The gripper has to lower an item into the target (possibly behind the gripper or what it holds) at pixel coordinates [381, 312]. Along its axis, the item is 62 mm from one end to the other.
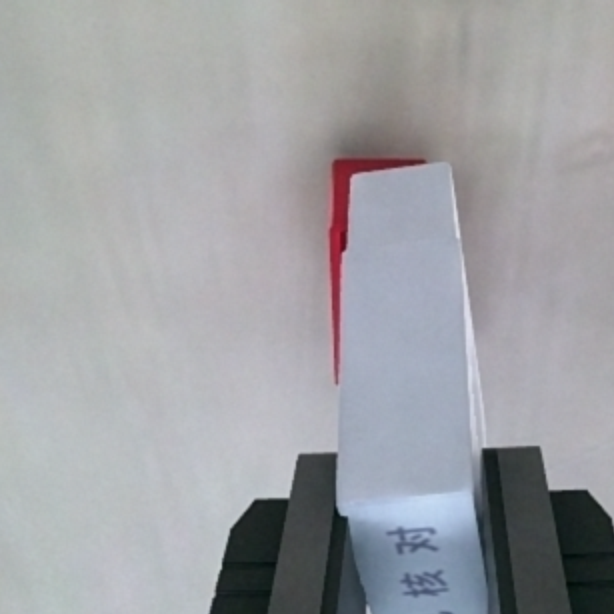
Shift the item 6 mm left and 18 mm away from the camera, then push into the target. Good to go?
No. Roll the item 9.7° clockwise, as seen from its rear end. Then make that move, and push it straight in.

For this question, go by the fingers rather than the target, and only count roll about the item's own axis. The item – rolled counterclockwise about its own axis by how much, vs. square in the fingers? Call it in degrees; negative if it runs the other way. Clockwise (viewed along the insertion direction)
+5.7

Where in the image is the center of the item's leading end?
[416, 260]

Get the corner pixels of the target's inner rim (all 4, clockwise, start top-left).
[334, 230], [429, 230], [422, 384], [340, 385]

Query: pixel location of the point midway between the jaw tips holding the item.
[423, 547]

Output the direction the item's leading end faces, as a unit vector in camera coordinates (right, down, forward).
[-0.02, -0.71, 0.70]

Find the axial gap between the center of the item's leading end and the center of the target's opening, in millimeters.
9

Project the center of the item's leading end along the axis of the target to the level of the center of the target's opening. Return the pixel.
[414, 228]

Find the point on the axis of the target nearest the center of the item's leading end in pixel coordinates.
[382, 345]
